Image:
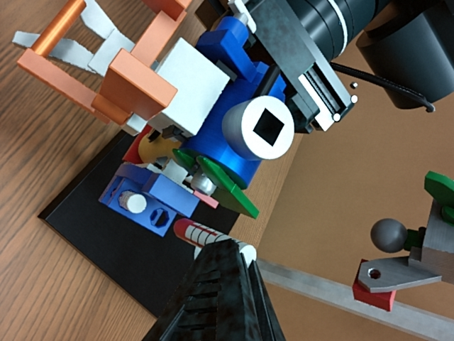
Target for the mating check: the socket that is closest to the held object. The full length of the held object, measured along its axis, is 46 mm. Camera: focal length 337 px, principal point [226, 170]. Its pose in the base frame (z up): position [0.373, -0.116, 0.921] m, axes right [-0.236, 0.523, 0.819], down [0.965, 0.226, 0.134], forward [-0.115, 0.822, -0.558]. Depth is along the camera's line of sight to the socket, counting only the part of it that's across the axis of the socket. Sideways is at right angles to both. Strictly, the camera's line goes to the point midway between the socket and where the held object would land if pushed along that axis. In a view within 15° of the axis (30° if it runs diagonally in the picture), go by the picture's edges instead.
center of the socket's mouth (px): [159, 218]
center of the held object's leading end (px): [179, 226]
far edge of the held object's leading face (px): [186, 229]
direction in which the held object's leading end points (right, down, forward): [-0.63, -0.11, 0.77]
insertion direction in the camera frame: [-0.48, -0.01, 0.87]
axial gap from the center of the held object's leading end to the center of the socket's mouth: 35 mm
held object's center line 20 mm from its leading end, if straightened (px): [197, 234]
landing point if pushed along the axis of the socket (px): [156, 216]
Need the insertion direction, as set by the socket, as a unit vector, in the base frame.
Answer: [0.00, 0.46, -0.89]
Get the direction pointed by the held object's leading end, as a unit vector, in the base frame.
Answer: [-0.05, 0.28, -0.96]
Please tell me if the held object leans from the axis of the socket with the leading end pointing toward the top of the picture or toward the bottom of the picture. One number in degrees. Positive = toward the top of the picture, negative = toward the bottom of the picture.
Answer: 1
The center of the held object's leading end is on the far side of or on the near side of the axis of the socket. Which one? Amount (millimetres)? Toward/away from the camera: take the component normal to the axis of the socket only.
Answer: 2 mm to the near side
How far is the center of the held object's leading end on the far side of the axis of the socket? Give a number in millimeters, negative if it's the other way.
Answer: -2
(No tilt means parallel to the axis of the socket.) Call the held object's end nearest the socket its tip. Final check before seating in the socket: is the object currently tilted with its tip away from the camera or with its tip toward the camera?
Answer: It is tilted with its tip 12° toward the camera.
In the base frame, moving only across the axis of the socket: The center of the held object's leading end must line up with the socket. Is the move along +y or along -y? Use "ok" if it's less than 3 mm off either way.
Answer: ok
